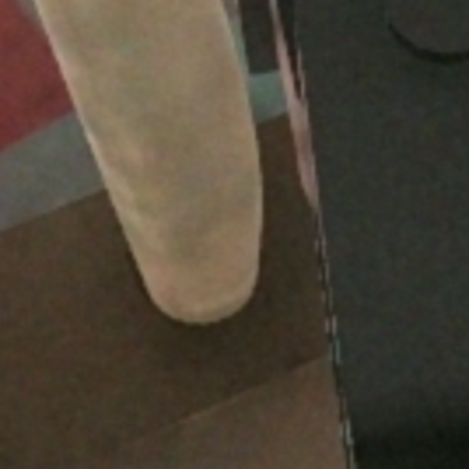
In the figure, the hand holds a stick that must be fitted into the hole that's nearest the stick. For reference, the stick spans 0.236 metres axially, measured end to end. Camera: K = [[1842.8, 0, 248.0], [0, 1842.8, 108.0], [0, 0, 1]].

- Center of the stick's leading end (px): (201, 271)
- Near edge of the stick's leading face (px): (211, 324)
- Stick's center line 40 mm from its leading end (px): (164, 97)
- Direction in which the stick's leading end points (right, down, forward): [0.06, 0.47, 0.88]
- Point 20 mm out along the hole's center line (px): (180, 162)
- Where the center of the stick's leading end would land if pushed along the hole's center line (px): (206, 298)
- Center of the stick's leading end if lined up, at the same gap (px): (191, 223)

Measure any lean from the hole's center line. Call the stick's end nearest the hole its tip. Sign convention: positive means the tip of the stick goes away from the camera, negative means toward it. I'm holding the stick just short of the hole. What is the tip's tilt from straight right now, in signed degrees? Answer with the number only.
4.3

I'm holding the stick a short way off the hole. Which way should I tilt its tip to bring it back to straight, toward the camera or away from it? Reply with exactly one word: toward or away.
toward

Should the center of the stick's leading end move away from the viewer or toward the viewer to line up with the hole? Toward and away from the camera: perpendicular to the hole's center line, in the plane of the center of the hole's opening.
Away
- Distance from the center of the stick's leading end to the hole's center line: 6.1 mm
